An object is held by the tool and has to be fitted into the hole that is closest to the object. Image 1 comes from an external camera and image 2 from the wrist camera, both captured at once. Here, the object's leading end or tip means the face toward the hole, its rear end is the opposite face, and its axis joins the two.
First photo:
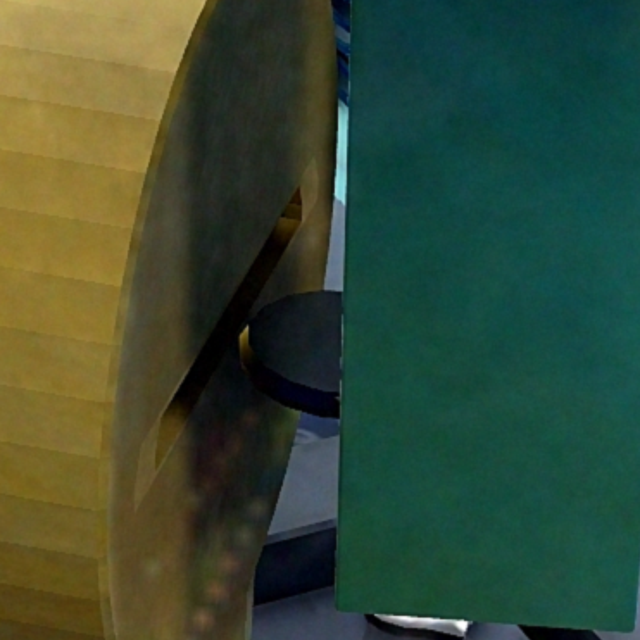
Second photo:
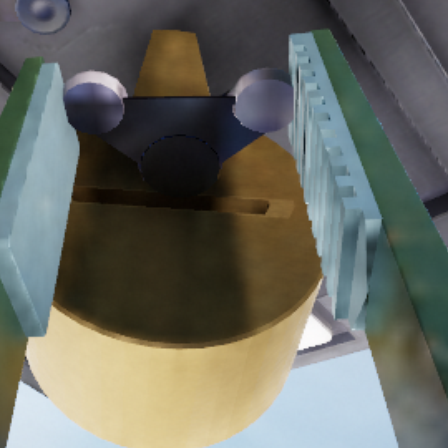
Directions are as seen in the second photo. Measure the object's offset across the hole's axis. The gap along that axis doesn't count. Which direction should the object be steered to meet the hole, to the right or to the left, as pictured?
It should be steered to the left.
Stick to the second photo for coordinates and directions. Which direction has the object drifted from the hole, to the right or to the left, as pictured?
It has drifted to the right.
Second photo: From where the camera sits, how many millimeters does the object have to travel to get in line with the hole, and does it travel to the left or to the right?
2.4 mm, to the left
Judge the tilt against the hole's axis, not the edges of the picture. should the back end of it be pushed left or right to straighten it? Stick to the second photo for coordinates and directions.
right
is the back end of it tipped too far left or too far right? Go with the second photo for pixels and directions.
left
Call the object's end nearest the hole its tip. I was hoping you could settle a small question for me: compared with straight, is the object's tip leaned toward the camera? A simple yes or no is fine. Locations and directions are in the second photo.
Yes
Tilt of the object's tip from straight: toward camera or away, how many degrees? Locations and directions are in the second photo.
Toward, 4.3°
